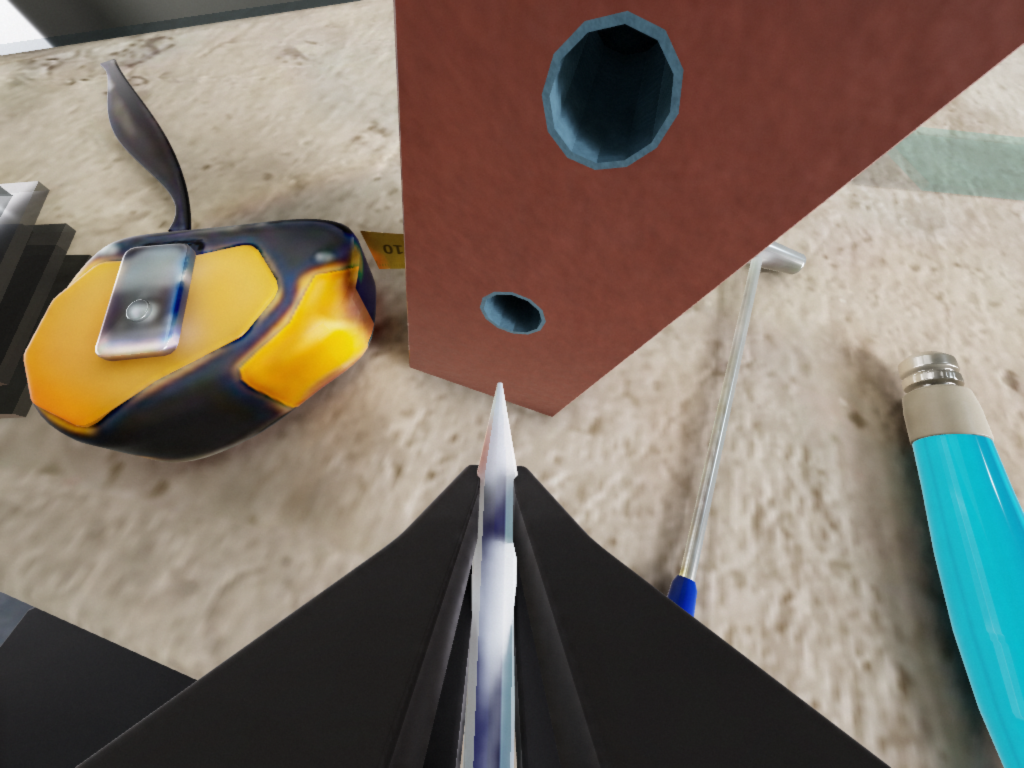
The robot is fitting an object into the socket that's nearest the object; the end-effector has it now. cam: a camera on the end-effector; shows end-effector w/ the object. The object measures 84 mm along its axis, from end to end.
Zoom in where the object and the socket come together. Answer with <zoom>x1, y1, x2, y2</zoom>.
<zoom>410, 200, 800, 590</zoom>
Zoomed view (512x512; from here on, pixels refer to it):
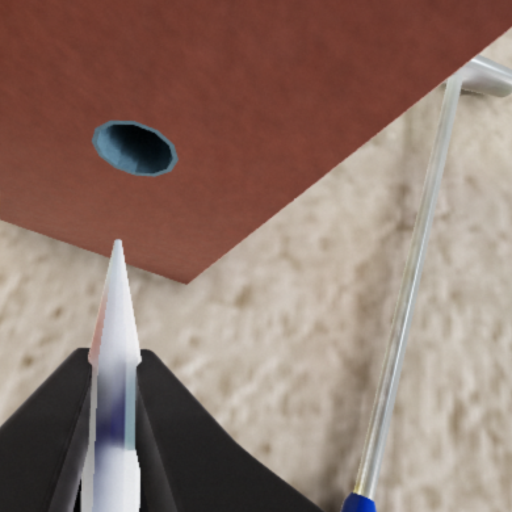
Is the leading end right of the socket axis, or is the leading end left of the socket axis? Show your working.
Leading end at [117, 240], socket at [134, 150]
Gap along the axis ≈ 15.4 mm
Pushed straight in, it lands at [143, 158]
Its miss has a component of 11.1 px right
Scale that way ≈ 6.13 px/mm
Offset = 11.1 / 6.13 = 1.8 mm
Answer: right
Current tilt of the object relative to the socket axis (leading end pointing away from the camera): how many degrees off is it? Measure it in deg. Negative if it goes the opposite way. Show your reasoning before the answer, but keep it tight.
If it were straight, the object would be seen about 66° from end-on
It's seen about 72° from end-on
Its back end leans 72 - 66 = 6° away from the camera, so its leading end points towards the camera
Answer: -6
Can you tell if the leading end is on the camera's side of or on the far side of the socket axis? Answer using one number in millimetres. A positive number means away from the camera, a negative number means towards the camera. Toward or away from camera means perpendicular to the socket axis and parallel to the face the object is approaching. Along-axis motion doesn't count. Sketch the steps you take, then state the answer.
Leading end at [117, 240], socket at [134, 150]
Gap along the axis ≈ 15.4 mm
Pushed straight in, it lands at [143, 158]
Its miss has a component of 5.0 px away from the camera
Scale that way ≈ 3.5 px/mm
Offset = 5.0 / 3.5 = 1.4 mm
Answer: +1.4
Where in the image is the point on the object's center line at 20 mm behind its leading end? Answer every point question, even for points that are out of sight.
[113, 377]
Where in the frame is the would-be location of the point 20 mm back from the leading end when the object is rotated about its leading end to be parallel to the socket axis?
[77, 370]
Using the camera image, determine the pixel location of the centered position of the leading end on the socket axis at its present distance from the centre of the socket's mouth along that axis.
[107, 233]
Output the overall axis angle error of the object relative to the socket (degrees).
16
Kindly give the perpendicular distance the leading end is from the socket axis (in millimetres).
2.3
